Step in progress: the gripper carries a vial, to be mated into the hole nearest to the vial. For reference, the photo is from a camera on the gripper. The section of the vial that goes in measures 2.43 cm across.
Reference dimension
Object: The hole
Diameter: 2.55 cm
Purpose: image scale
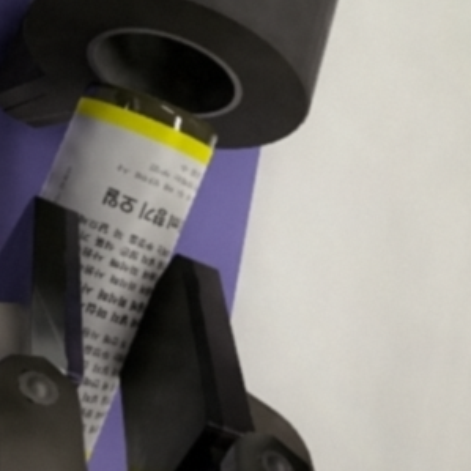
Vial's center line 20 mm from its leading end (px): (110, 216)
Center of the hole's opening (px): (163, 75)
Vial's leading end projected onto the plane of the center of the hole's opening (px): (165, 75)
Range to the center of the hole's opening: 18.2 cm
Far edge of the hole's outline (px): (153, 106)
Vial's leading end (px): (154, 105)
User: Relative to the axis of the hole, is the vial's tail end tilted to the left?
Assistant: Yes
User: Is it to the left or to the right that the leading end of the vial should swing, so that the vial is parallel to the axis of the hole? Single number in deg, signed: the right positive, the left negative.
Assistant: -3
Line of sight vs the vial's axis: 83°
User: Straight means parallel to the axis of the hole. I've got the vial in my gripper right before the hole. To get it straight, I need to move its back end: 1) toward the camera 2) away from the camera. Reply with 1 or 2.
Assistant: 1
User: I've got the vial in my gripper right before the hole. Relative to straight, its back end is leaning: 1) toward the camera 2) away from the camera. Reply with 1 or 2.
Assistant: 2
